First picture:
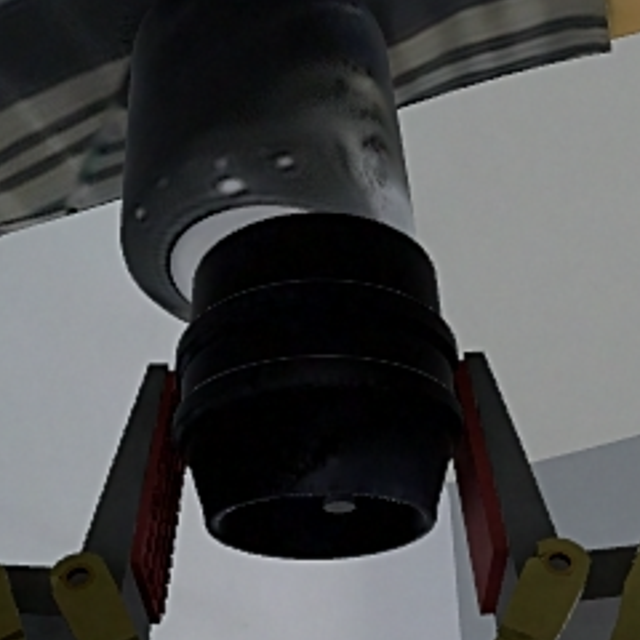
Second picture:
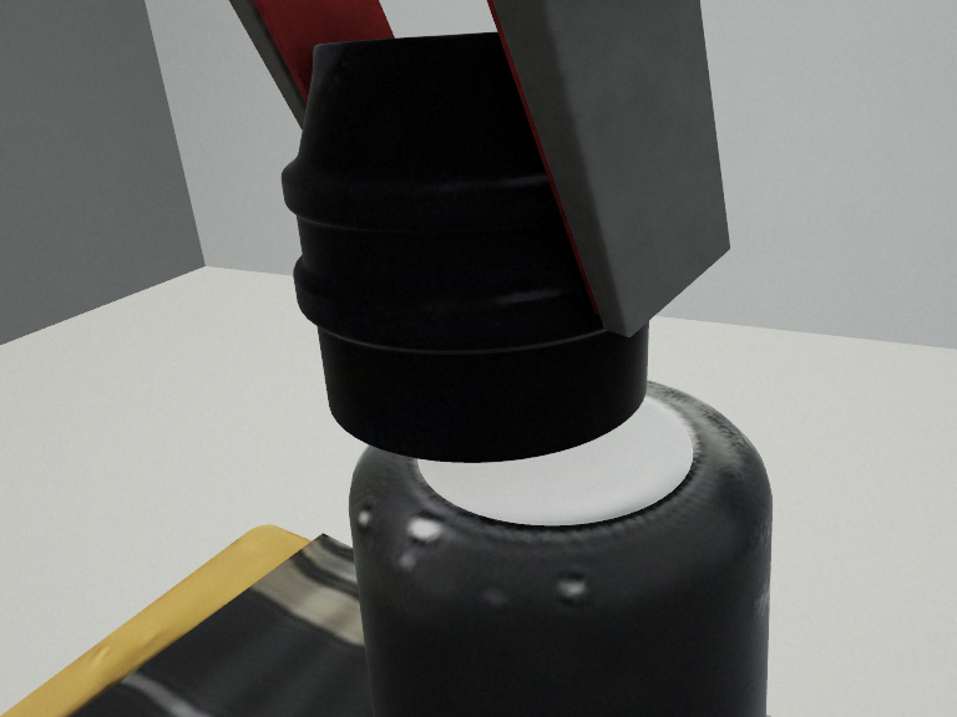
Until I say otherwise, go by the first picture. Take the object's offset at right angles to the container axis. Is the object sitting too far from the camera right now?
No
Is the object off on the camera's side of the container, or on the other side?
the camera's side
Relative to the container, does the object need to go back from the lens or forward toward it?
Back from the lens, 6 mm.
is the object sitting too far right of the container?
yes
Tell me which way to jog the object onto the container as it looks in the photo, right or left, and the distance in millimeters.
Left, 12 millimeters
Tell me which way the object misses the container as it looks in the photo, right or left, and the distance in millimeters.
Right, 12 millimeters
